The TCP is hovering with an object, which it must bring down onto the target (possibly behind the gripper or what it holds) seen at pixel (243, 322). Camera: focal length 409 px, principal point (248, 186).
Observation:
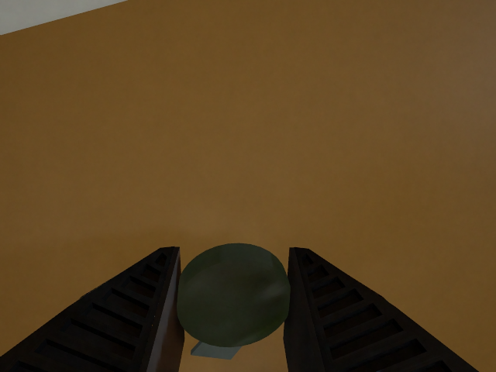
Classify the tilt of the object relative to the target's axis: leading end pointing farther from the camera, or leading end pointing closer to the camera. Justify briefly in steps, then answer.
If it were straight, the object would be seen about 28° from end-on
It's seen about 43° from end-on
Its rear end leans 43 - 28 = 15° farther from the camera, so its leading end points closer to the camera
So: Closer
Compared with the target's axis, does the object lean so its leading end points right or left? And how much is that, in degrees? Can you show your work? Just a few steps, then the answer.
Leading end at (232, 286)
10 mm back along its center line: (237, 318)
If it were straight, that would be at (234, 309)
The difference has a component of 2.0 px right
At about 4.68 px/mm, that's 2.0 / 4.68 = 0.4 mm
Its rear end leans asin(0.4 / 10) = 2° that way, so its leading end points left
So: Left, 2°
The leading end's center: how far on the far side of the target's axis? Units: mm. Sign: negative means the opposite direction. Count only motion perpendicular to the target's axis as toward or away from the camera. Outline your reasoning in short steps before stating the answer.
Leading end at (232, 286), target at (243, 322)
Gap along the axis ≈ 7.8 mm
Pushed straight on, it lands at (231, 272)
Its miss has a component of 50.8 px closer to the camera
Scale that way ≈ 3.49 px/mm
Offset = 50.8 / 3.49 = 14.6 mm
So: -14.6
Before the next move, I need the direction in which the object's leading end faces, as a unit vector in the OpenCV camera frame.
[-0.14, -0.47, 0.87]
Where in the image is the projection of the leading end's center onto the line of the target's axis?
(245, 339)
